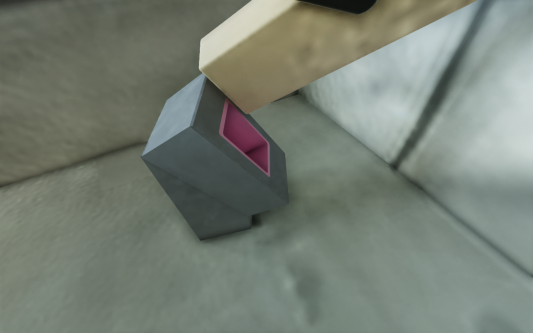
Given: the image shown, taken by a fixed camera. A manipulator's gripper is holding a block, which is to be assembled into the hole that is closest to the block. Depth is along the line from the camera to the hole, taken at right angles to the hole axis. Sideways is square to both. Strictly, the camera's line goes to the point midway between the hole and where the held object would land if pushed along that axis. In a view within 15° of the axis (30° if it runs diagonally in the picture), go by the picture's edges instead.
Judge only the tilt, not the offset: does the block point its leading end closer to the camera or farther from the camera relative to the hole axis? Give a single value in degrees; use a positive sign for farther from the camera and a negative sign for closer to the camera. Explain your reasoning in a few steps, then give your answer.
If it were straight, the block would be seen about 65° from end-on
It's seen about 67° from end-on
Its rear end leans 67 - 65 = 2° farther from the camera, so its leading end points closer to the camera
So: -2
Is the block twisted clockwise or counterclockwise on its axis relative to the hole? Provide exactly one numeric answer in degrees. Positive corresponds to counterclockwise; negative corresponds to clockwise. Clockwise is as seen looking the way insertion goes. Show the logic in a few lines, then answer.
Across its leading end, its midline runs from (198, 53) to (245, 101)
Matched to the hole, that would run from (199, 49) to (245, 105)
So it's rolled about 11° counterclockwise
So: 11
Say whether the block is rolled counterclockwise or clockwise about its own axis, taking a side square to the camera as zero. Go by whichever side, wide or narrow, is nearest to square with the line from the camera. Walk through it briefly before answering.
Across its leading end, its midline runs from (198, 53) to (245, 101)
Square to the camera, that would run from (203, 45) to (243, 111)
So it's rolled about 32° counterclockwise
So: Counterclockwise
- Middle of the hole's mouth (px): (249, 139)
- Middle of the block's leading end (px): (224, 80)
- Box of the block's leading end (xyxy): [197, 38, 246, 116]
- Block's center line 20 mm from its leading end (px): (273, 49)
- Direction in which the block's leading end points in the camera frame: [-0.86, 0.34, 0.39]
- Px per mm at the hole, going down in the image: 2.6
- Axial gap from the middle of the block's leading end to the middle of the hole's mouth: 2.4 mm
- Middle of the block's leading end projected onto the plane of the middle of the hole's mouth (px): (219, 84)
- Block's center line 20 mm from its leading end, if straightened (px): (272, 47)
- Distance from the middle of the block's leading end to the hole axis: 22.3 mm
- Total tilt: 3 degrees
